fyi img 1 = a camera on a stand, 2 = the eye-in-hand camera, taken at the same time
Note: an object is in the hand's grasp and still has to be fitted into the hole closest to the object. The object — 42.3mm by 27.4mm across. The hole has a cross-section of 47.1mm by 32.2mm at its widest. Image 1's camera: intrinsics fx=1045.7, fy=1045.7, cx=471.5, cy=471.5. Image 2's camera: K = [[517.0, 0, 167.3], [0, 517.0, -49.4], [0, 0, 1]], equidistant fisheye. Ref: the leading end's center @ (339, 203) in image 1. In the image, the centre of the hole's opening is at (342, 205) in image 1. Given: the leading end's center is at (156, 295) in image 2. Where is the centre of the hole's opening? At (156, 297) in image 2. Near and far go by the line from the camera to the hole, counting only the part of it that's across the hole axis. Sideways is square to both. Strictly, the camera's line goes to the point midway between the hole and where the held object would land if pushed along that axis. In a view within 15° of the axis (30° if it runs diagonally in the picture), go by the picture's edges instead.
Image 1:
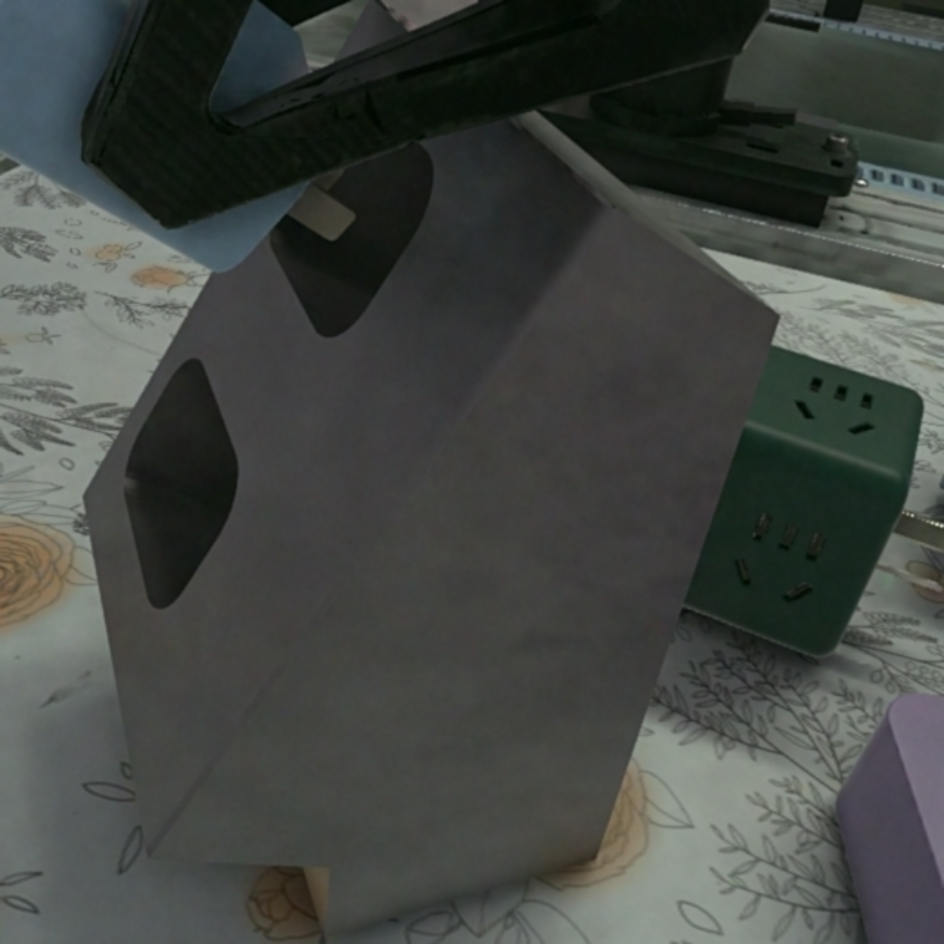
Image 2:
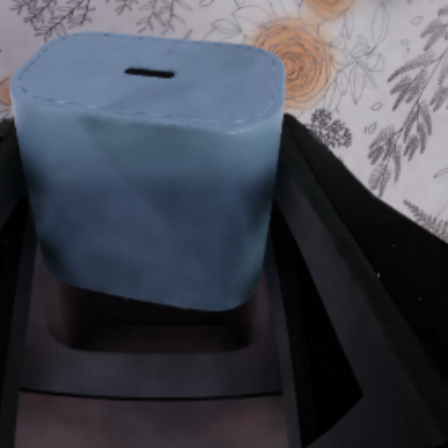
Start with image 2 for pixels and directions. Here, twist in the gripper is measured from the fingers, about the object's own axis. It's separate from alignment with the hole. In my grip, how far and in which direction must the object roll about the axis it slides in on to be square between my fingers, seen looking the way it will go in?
12.9° counterclockwise

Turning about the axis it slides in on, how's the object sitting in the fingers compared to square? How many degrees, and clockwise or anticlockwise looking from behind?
12.9 degrees clockwise

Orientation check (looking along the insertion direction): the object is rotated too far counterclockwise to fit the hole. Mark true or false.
False

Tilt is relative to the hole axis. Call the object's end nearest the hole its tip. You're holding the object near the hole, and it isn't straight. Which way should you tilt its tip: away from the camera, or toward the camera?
toward

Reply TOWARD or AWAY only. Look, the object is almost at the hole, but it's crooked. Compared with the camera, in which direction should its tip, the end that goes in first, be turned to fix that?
TOWARD
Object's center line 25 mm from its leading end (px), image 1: (206, 114)
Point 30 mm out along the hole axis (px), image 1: (170, 115)
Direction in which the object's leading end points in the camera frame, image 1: [0.68, 0.35, 0.64]
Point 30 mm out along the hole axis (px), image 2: (151, 193)
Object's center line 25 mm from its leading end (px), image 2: (153, 219)
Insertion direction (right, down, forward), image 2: [0.02, 0.99, 0.17]
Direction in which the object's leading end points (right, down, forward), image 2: [0.01, 0.97, 0.26]
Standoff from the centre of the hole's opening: 1 mm
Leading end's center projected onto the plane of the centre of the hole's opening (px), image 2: (156, 297)
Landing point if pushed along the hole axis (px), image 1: (342, 205)
